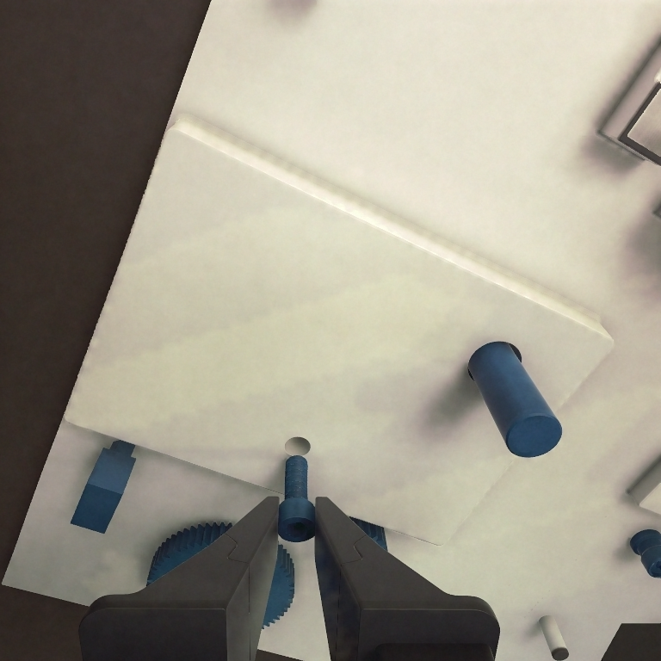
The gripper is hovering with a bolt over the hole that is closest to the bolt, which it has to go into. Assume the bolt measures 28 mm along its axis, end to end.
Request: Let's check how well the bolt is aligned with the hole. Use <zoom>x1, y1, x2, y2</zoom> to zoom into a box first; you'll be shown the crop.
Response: <zoom>220, 400, 360, 540</zoom>
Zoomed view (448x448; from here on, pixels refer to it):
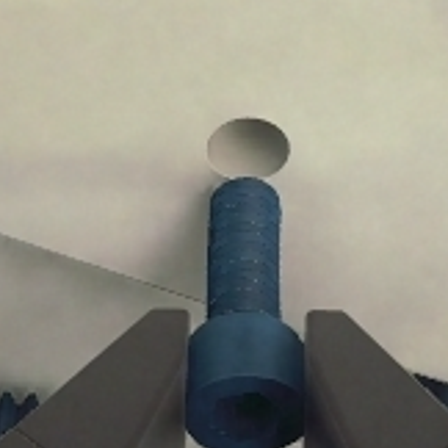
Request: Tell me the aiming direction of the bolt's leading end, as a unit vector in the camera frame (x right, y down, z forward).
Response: [-0.05, -0.56, 0.83]
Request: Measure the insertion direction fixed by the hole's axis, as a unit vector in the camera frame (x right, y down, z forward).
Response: [-0.05, -0.49, 0.87]
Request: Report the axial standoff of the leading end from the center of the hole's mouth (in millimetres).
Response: 2.1 mm
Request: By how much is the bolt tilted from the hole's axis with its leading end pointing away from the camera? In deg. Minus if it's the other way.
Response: -4
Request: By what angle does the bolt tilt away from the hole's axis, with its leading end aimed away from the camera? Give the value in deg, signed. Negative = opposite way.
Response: -4
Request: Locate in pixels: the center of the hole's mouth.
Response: (247, 150)
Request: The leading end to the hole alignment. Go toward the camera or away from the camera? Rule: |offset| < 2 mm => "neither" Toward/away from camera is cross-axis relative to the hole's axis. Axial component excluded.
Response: toward
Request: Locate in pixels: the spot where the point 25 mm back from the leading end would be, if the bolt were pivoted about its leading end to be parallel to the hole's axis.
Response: (244, 379)
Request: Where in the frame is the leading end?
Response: (245, 202)
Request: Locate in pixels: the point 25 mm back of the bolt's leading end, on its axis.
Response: (244, 393)
